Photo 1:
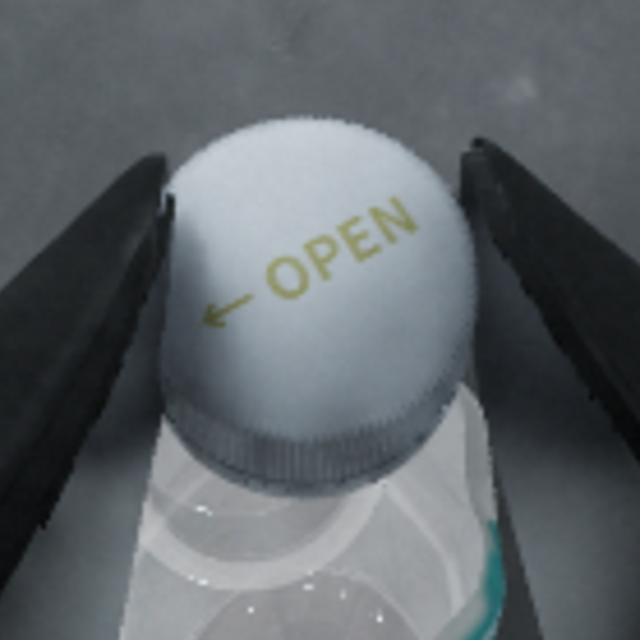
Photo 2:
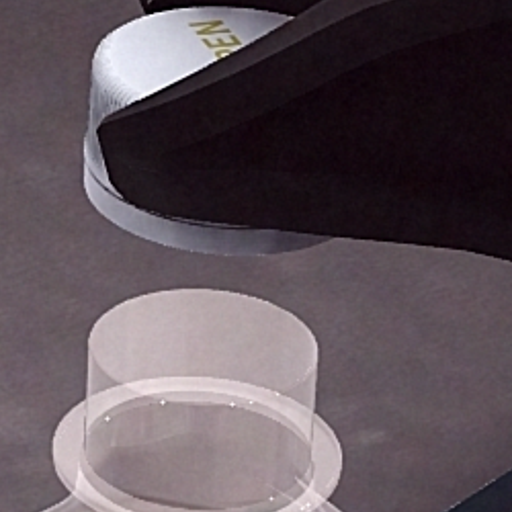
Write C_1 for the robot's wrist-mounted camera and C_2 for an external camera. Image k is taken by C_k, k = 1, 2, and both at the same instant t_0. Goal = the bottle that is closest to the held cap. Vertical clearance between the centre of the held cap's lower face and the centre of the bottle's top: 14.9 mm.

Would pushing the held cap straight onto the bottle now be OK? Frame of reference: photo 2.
Not yet. Tilt the held cap's rear end 3.0° to the near side, pivoting on its lower end. Shift the held cap 1 mm left and 7 mm to the near side. Then guide it straight on.
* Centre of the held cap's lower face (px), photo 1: (304,333)
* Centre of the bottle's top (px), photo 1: (242,390)
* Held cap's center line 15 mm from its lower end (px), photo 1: (306,263)
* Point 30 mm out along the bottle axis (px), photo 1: (215,258)
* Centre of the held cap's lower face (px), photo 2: (224,191)
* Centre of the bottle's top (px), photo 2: (203,344)
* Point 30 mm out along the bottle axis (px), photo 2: (218,96)
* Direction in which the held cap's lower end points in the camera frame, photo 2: [-0.06, 0.87, 0.50]
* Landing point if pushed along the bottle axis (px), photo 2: (217,312)
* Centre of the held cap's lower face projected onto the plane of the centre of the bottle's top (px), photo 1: (310,392)
